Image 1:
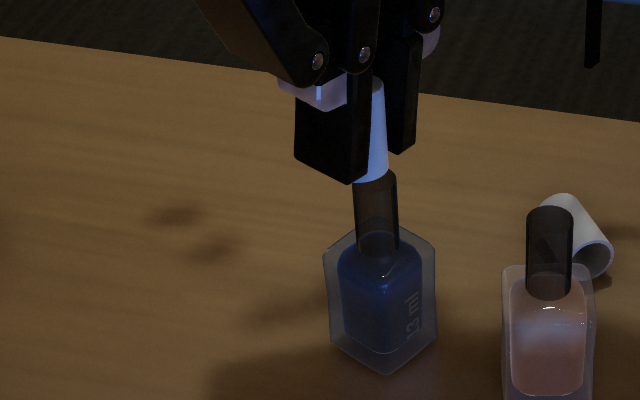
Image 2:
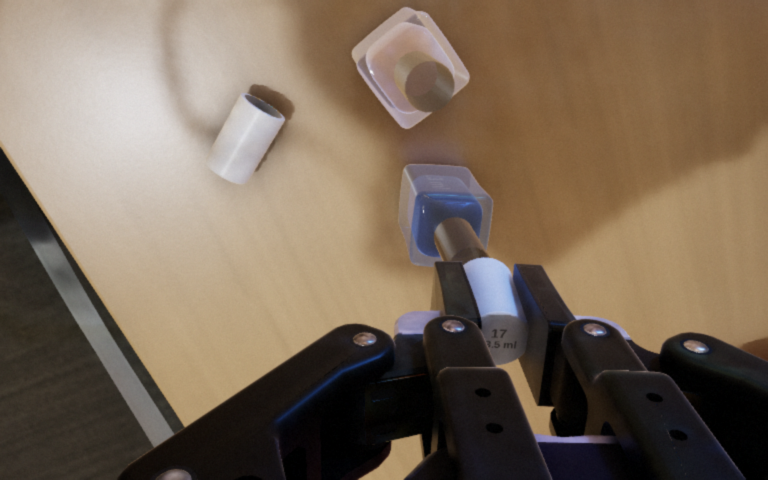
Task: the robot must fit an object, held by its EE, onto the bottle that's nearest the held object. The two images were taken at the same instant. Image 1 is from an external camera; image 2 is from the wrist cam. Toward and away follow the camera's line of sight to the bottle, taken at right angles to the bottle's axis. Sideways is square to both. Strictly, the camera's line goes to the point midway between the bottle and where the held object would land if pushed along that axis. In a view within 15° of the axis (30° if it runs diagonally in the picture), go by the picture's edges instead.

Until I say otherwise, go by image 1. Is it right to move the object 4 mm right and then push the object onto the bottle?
No. Tilt the object's tail end 7.0 degrees toward the camera, pivoting on its leading end. Then make that move, and guide it straight on.
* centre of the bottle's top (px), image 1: x=373, y=179
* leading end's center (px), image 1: x=359, y=168
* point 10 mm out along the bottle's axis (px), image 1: x=372, y=152
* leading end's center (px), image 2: x=482, y=283
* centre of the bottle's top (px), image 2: x=470, y=267
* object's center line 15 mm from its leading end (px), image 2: x=490, y=312
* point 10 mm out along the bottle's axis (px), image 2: x=478, y=283
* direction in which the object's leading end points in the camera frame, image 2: [0.00, -0.45, 0.89]
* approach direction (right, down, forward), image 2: [-0.09, -0.38, 0.92]
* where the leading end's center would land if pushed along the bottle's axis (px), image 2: x=478, y=276
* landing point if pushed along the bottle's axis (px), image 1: x=360, y=180
